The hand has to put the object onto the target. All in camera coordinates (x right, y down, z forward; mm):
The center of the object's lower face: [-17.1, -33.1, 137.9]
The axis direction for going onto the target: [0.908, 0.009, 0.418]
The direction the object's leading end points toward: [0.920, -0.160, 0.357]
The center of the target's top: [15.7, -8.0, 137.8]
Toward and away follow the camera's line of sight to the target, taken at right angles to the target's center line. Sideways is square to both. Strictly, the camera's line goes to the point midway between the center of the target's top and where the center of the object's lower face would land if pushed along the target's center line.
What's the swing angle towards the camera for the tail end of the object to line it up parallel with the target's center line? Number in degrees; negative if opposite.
1.9

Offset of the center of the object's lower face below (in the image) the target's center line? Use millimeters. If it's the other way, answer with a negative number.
-22.2

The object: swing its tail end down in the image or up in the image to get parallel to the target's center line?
Up

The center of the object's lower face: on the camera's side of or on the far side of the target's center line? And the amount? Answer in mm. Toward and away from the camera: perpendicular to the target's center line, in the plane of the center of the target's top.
17.7 mm to the far side
